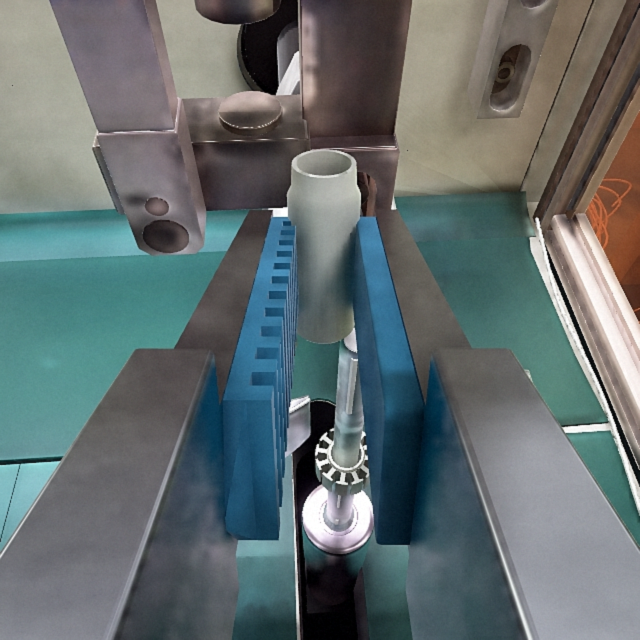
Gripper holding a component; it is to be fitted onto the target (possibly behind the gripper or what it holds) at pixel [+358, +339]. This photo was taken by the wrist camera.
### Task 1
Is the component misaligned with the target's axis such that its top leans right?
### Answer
No
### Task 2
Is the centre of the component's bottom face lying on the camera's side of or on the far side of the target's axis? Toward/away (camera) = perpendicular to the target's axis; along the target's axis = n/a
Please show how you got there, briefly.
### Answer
Leading end at (323, 324), target at (358, 339)
Gap along the axis ≈ 11.5 mm
Pushed straight on, it lands at (322, 358)
Its miss has a component of 21.5 px towards the camera
Scale that way ≈ 4.28 px/mm
Offset = 21.5 / 4.28 = 5.0 mm
Answer: Camera's side
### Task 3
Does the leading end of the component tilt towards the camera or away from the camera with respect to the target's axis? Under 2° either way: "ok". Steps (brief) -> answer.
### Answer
If it were straight, the component would be seen about 35° from end-on
It's seen about 49° from end-on
Its top leans 49 - 35 = 14° away from the camera, so its leading end points towards the camera
Answer: Towards
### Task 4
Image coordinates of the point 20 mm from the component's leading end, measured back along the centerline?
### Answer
(323, 226)
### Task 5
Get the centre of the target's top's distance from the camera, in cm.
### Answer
11.1 cm
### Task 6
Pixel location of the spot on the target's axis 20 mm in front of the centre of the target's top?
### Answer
(366, 274)
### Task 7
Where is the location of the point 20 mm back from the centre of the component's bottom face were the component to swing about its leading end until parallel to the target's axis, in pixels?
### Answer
(325, 247)
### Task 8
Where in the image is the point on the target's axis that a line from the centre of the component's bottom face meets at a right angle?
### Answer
(362, 304)
